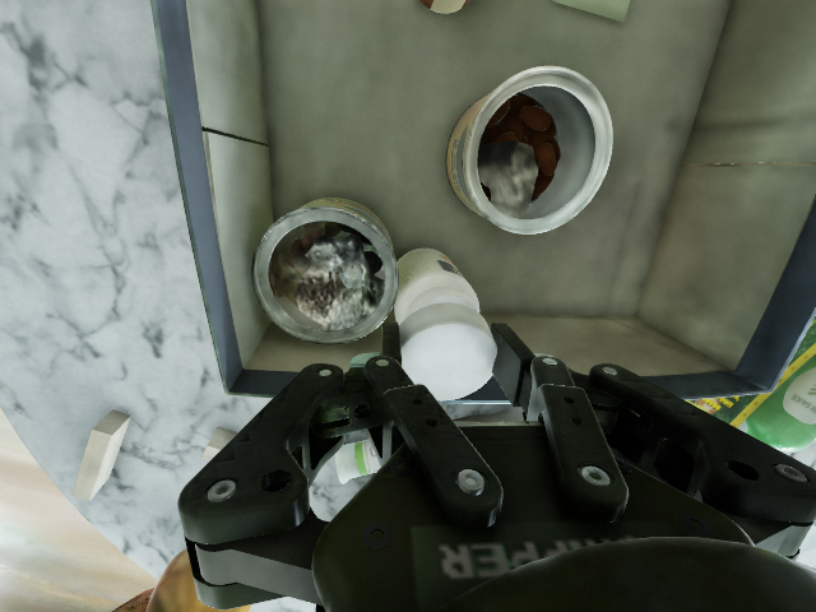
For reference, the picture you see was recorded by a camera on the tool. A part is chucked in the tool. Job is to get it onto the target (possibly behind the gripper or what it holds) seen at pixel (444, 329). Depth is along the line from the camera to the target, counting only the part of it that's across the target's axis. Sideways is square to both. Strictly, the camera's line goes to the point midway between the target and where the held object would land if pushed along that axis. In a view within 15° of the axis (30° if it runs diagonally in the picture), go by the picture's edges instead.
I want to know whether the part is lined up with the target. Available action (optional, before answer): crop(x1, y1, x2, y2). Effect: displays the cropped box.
crop(340, 240, 530, 430)
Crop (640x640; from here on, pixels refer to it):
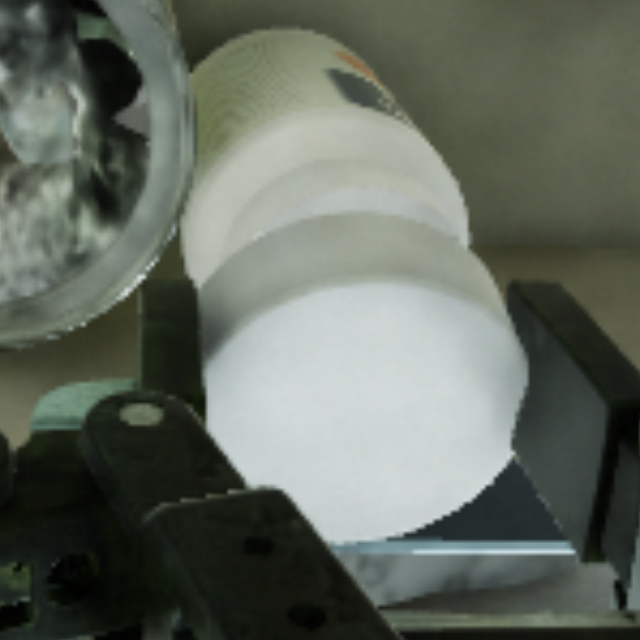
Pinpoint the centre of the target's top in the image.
x=352, y=303
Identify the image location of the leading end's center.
x=341, y=349
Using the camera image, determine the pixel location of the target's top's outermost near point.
x=307, y=196
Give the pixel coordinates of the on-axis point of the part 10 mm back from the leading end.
x=351, y=395
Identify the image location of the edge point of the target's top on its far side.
x=393, y=403
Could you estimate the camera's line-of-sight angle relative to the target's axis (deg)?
27.8
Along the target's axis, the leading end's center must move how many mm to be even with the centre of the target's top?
24.5 mm
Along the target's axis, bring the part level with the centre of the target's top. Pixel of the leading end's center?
x=313, y=279
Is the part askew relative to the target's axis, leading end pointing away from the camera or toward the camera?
Toward
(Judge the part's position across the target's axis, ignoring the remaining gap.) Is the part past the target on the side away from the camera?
No
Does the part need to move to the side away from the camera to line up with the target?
Yes
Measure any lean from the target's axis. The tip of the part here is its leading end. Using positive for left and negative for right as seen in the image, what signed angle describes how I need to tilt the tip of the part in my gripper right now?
5.9°
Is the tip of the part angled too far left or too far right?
Too far right
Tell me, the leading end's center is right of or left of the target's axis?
Left
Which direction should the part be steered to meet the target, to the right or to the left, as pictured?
It should be steered to the right.
